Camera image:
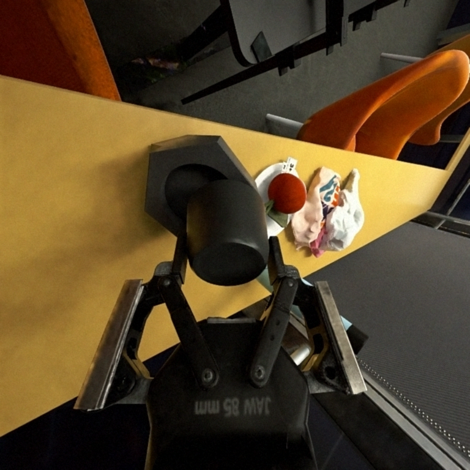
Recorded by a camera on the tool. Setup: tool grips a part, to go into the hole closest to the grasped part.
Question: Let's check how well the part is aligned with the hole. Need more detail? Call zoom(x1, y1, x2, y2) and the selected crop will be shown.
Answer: zoom(140, 100, 350, 310)
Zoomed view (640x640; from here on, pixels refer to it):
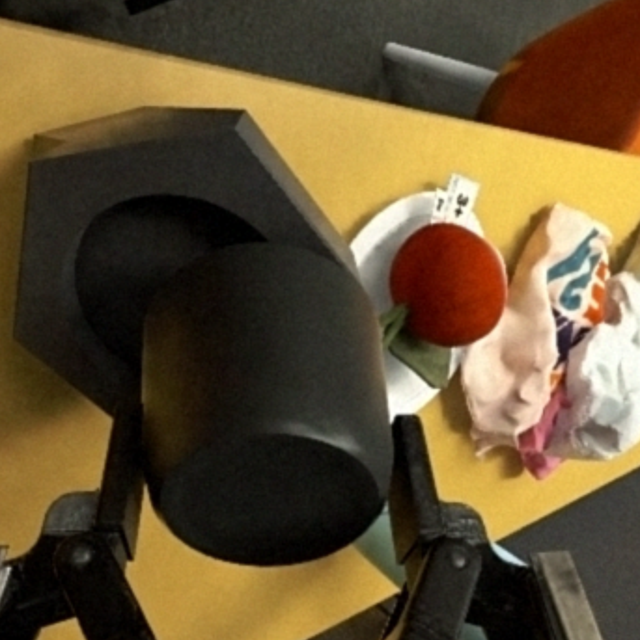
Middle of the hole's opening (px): (181, 314)
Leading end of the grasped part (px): (263, 349)
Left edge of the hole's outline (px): (60, 283)
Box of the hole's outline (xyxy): [60, 194, 298, 407]
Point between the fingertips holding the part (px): (267, 404)
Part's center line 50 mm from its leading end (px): (266, 454)
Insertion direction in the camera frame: [0.01, -0.58, 0.81]
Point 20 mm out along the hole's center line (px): (170, 341)
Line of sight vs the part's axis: 36°
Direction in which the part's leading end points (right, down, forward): [-0.05, -0.67, 0.74]
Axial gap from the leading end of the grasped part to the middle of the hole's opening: 8.2 mm

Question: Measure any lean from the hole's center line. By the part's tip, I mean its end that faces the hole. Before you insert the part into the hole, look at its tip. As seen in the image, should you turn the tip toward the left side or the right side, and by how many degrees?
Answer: The right side, 5 degrees

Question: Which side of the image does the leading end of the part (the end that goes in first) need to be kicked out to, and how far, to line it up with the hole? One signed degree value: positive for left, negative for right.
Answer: -5°

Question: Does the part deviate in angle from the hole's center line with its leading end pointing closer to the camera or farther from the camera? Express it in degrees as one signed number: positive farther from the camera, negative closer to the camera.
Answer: -6

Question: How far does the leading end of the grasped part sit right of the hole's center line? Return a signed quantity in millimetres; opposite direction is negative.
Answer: +30.4
